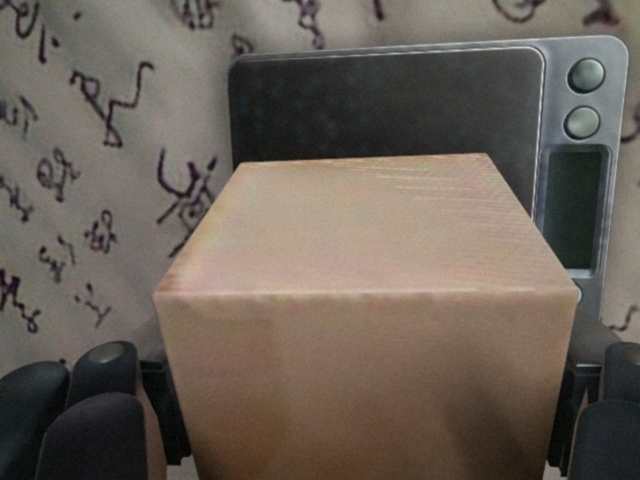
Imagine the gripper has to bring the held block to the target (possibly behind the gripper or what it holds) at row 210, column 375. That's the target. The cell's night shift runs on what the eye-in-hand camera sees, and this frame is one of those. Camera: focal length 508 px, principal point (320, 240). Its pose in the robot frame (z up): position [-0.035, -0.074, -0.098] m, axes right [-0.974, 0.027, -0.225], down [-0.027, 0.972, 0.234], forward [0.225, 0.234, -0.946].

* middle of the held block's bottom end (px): (363, 263)
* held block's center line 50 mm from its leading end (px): (362, 401)
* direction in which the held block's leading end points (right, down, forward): [0.08, -0.46, 0.88]
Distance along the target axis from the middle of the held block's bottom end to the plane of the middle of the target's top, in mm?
Unclear when looking along the axis: roughly 23 to 41 mm. A look from the side would help.
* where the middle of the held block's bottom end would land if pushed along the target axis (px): (379, 232)
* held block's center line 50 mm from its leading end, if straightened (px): (322, 342)
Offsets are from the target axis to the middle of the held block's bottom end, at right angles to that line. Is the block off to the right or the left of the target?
It's off to the right.
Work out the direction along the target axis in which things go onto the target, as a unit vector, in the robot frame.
[0.00, 0.00, -1.00]
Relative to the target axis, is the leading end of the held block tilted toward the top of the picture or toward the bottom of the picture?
up
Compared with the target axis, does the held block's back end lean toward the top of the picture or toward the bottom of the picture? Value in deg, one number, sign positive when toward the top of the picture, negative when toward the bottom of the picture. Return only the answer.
-13
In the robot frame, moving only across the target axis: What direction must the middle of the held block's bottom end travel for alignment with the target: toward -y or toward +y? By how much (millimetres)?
-y, 7.3 mm
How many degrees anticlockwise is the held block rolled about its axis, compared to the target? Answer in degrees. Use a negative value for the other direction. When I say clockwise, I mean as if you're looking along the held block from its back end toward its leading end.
0
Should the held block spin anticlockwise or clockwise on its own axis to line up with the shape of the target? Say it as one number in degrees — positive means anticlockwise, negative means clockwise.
0
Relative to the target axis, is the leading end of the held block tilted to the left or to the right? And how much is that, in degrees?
left, 8°
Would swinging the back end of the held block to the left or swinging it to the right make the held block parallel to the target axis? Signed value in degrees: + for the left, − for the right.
8
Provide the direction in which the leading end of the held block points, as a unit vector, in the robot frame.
[0.13, -0.24, -0.96]
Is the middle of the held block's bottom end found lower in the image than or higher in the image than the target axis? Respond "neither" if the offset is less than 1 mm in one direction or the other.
lower
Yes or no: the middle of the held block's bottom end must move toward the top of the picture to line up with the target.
yes
